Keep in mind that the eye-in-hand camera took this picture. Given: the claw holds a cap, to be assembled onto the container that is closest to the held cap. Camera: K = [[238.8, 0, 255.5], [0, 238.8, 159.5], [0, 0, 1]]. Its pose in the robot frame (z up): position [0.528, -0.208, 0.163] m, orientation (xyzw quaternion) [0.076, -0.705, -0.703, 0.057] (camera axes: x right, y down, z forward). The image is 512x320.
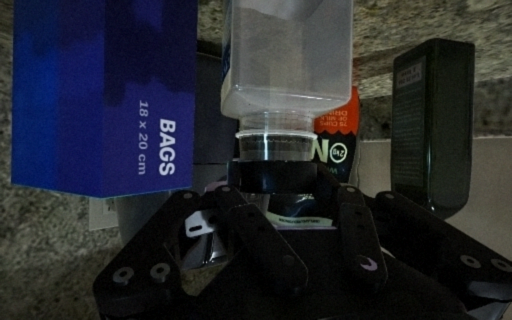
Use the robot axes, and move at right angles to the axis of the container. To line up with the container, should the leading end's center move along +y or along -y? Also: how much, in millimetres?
Hard to tell from this view: somewhere between 3.0 mm -y and 8.0 mm +y. A closer look or another angle would help.
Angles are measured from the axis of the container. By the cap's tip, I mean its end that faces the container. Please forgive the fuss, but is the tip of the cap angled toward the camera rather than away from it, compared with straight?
No
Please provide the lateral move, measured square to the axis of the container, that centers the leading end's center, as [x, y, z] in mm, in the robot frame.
[0.8, -0.4, 0.0]
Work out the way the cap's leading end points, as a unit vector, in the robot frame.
[0.00, 0.06, -1.00]
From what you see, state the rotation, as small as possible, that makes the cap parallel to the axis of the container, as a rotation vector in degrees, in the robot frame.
[-3, 0, 0]
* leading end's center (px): (276, 163)
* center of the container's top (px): (275, 160)
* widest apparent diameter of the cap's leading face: 80 px
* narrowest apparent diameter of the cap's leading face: 4 px
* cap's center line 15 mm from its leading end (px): (275, 185)
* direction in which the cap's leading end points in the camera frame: [0.02, -1.00, 0.06]
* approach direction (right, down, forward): [0.03, -1.00, 0.01]
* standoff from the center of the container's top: 2.3 mm
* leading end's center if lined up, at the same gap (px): (275, 163)
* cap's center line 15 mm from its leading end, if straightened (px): (275, 185)
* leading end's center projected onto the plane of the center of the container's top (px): (276, 160)
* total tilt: 3 degrees
